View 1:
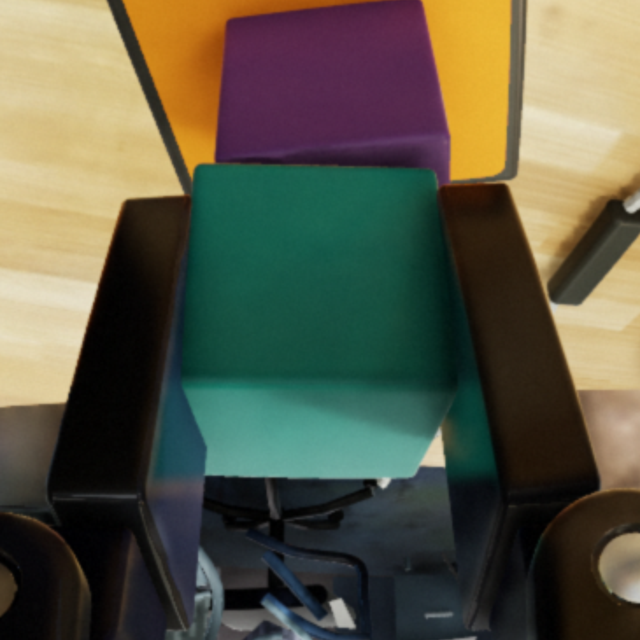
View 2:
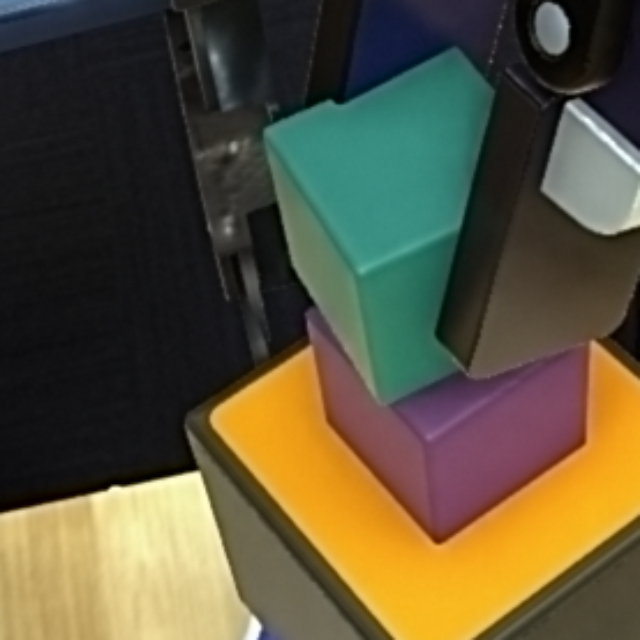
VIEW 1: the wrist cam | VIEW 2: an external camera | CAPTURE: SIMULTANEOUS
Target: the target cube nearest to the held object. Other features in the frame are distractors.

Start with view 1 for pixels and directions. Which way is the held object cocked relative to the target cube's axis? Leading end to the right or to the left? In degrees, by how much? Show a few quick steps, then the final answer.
Leading end at [310, 233]
20 mm back along its center line: [311, 392]
If it were straight, that would be at [313, 390]
The difference has a component of 1.9 px to the left
At about 9.91 px/mm, that's 1.9 / 9.91 = 0.2 mm
Its rear end leans asin(0.2 / 20) = 1° that way, so its leading end points to the right
Answer: right, 1°
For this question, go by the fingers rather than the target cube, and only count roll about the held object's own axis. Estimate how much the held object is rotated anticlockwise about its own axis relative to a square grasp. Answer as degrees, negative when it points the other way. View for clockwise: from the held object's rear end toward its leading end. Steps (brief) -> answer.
Across its leading end, its midline runs from [200, 231] to [418, 235]
Square in the fingers, that would run from [201, 237] to [419, 229]
So it's rolled about 5° clockwise
Answer: -5
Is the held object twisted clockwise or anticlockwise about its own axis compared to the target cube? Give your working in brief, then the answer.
Across its leading end, its midline runs from [200, 231] to [418, 235]
Matched to the target cube, that would run from [203, 242] to [419, 224]
So it's rolled about 10° clockwise
Answer: clockwise
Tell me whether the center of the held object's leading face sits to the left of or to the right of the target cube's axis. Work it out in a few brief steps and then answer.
Leading end at [310, 233], target cube at [342, 222]
Gap along the axis ≈ 1.3 mm
Pushed straight on, it lands at [309, 224]
Its miss has a component of 32.6 px to the left
Scale that way ≈ 8.66 px/mm
Offset = 32.6 / 8.66 = 3.8 mm
Answer: left
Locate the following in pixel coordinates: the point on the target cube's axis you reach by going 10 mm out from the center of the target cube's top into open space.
[346, 295]
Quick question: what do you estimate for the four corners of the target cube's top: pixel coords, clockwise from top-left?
[210, 159], [452, 135], [450, 273], [253, 290]
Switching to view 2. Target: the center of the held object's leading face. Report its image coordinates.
[426, 293]
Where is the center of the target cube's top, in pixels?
[445, 318]
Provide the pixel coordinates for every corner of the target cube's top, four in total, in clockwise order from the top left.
[300, 308], [462, 207], [596, 329], [426, 443]
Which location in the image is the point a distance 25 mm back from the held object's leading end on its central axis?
[408, 152]
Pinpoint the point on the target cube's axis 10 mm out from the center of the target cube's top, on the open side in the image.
[441, 266]
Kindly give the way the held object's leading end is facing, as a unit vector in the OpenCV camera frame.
[0.17, 0.61, 0.77]
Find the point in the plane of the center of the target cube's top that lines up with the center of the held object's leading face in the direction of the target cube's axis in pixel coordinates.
[427, 299]
